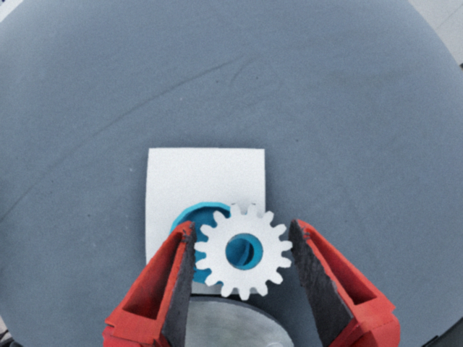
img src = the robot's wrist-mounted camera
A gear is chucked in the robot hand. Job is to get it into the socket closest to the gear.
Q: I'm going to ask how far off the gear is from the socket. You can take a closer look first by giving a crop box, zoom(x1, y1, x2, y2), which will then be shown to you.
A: zoom(120, 137, 330, 347)
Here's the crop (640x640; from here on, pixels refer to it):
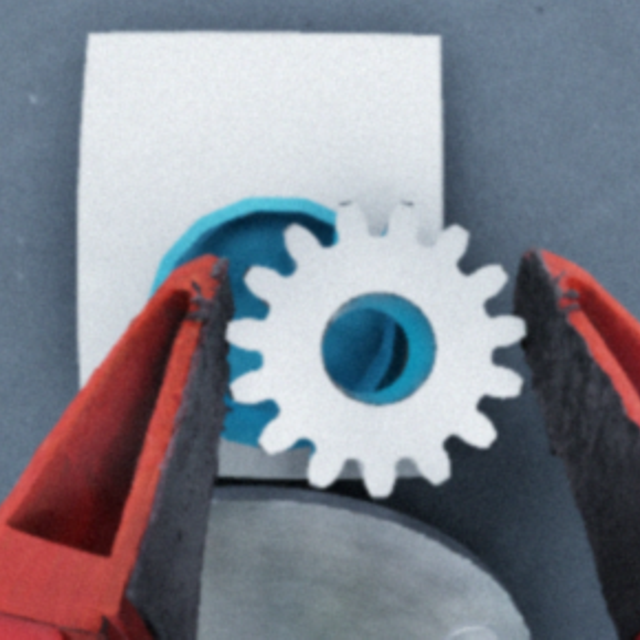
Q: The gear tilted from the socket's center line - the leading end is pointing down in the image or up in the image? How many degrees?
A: 14° down
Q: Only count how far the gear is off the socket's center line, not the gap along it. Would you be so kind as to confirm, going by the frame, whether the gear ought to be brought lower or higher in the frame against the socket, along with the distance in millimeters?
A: Higher, 2.3 mm
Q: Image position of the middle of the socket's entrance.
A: [276, 328]
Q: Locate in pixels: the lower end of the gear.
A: [365, 350]
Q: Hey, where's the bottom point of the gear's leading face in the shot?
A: [366, 468]
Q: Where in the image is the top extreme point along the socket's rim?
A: [275, 208]
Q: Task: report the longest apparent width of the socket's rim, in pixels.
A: 236
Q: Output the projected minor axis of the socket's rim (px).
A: 227
